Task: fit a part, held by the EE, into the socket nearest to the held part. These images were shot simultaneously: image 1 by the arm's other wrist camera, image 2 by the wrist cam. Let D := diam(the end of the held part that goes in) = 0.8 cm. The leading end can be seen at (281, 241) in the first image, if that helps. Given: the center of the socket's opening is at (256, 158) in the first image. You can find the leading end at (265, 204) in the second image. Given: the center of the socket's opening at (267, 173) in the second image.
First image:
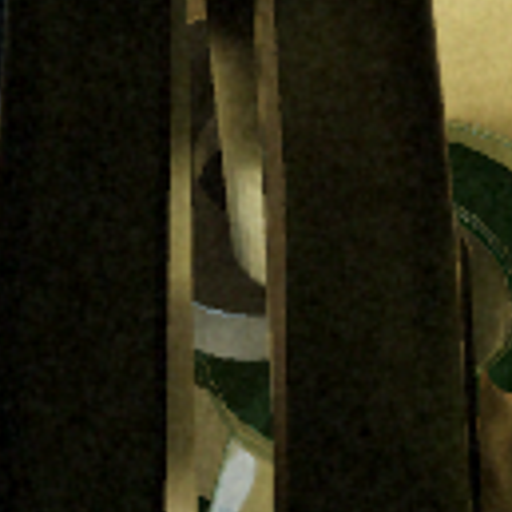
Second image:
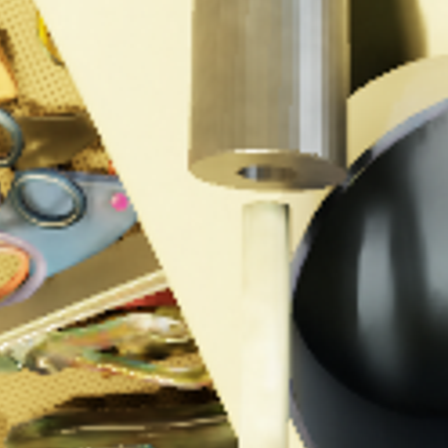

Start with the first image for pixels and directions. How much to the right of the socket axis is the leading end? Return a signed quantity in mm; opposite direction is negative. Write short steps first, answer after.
Leading end at (281, 241), socket at (256, 158)
Gap along the axis ≈ 7.5 mm
Pushed straight in, it lands at (278, 255)
Its miss has a component of 21.4 px to the right
Scale that way ≈ 11.73 px/mm
Offset = 21.4 / 11.73 = 1.8 mm
Final answer: +1.8
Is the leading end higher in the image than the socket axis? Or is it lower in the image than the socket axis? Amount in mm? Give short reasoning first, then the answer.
Leading end at (281, 241), socket at (256, 158)
Gap along the axis ≈ 7.5 mm
Pushed straight in, it lands at (278, 255)
Its miss has a component of 96.1 px toward the bottom of the picture
Scale that way ≈ 11.59 px/mm
Offset = 96.1 / 11.59 = 8.3 mm
Final answer: Lower, 8.3 mm
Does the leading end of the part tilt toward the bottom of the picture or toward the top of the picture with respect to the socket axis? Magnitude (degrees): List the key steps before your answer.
Leading end at (281, 241)
10 mm back along its center line: (282, 217)
If it were straight, that would be at (286, 222)
The difference has a component of 4.5 px toward the top of the picture
At about 13.03 px/mm, that's 4.5 / 13.03 = 0.3 mm
Its tail end leans asin(0.3 / 10) = 2° that way, so its leading end points toward the bottom of the picture
Final answer: Down, 2 degrees
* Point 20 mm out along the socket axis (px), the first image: (262, 108)
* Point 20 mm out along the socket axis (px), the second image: (264, 288)
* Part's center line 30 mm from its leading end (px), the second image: (264, 390)
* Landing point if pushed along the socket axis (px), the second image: (266, 160)
